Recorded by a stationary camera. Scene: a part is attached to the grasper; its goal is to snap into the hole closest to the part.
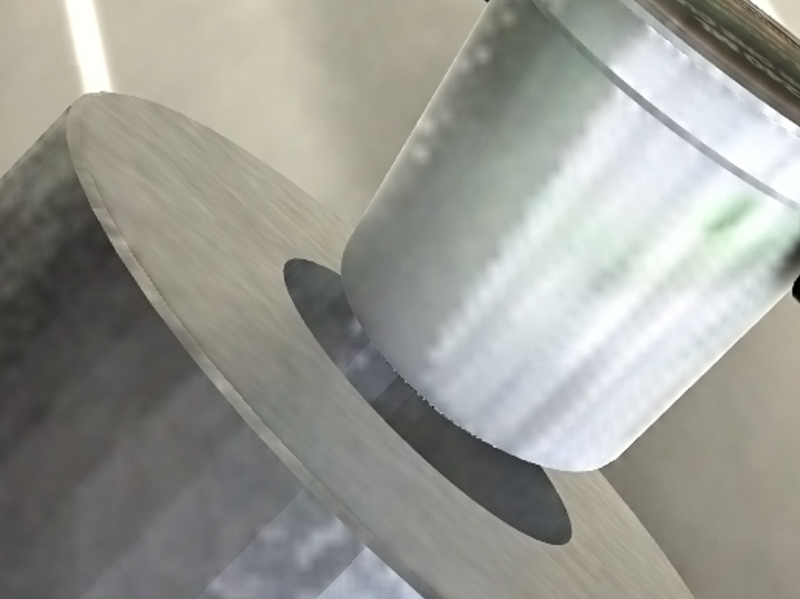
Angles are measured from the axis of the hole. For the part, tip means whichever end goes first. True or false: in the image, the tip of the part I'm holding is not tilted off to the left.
True

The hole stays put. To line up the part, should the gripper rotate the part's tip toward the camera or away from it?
Rotate the tip 15° toward the camera.

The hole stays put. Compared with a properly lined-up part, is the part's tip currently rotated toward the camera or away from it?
The tip is rotated 15° away from the camera.

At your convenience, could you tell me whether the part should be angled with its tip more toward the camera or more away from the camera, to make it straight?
Toward
